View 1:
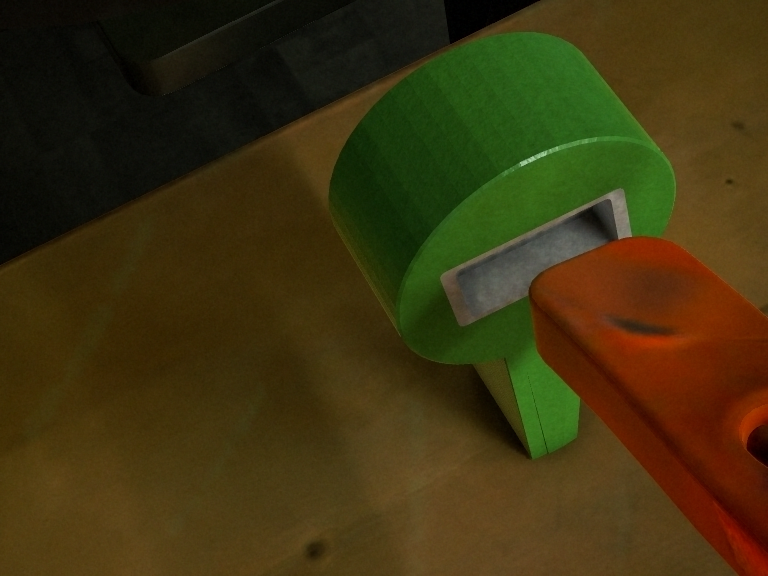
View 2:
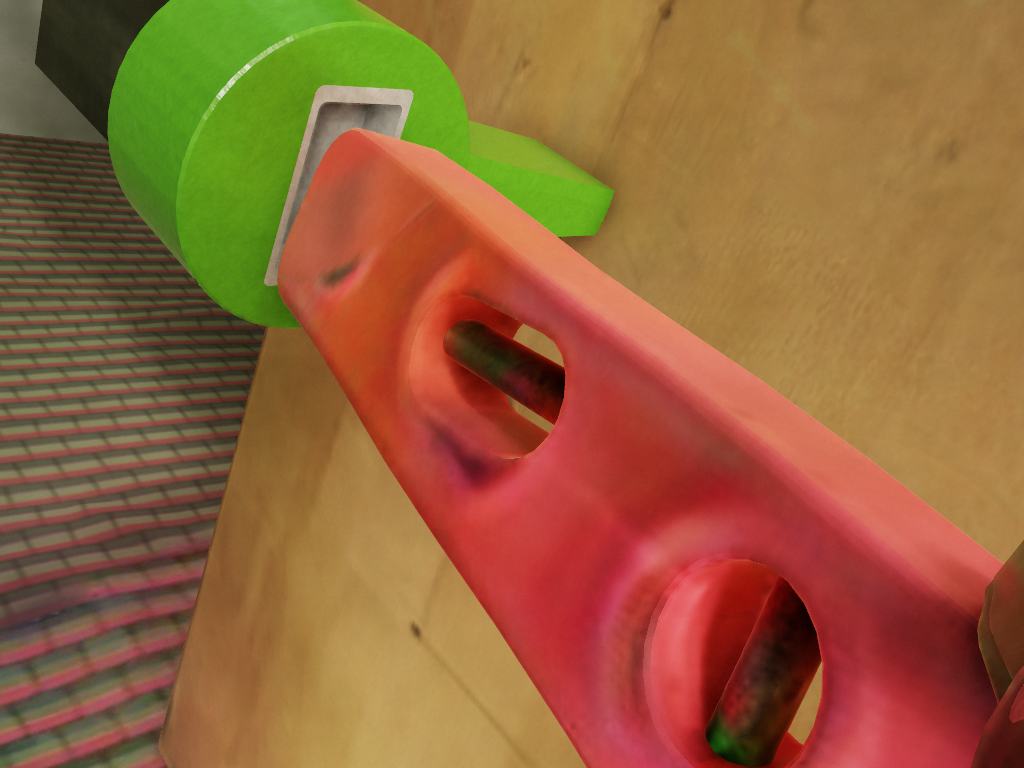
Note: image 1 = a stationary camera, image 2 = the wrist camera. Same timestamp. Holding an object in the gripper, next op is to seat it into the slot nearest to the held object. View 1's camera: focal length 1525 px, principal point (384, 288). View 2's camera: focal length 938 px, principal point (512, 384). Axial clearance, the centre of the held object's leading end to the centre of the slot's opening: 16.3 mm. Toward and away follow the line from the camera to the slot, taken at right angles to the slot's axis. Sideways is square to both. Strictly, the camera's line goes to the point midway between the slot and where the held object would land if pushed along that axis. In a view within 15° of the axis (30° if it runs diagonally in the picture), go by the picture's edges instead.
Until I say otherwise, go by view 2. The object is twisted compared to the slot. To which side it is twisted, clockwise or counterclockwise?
Clockwise
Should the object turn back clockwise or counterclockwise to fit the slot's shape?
counterclockwise
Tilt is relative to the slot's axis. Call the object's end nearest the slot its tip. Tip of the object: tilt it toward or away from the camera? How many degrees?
Toward, 13°
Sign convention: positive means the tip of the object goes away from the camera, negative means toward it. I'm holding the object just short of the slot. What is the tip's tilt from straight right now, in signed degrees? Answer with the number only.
13
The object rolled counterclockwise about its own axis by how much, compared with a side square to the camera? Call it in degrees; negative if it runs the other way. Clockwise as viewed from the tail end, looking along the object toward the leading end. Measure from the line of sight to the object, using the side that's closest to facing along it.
24
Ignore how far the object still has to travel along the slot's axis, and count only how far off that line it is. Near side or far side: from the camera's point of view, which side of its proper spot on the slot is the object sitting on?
Near side
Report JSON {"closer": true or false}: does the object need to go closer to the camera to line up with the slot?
{"closer": false}
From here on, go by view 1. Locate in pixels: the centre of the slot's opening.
(539, 258)
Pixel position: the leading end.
(586, 279)
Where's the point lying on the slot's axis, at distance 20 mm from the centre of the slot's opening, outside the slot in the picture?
(584, 322)
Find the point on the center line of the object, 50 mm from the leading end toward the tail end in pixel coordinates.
(729, 416)
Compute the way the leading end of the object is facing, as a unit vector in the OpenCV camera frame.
[-0.46, -0.54, 0.71]
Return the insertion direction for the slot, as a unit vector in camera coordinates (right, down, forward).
[-0.43, -0.71, 0.55]
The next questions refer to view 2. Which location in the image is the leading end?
(342, 207)
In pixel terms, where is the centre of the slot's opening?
(338, 189)
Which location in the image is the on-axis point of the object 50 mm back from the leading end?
(445, 317)
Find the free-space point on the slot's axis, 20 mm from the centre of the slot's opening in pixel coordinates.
(387, 231)
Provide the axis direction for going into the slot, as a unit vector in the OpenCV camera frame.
[-0.62, -0.56, 0.56]
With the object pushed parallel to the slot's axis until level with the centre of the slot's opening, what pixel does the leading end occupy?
(302, 173)
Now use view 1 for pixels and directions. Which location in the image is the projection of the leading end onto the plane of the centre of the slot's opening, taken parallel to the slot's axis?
(549, 227)
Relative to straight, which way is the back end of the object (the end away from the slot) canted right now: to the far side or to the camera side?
Camera side
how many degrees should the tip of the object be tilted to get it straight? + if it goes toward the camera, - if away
+11°
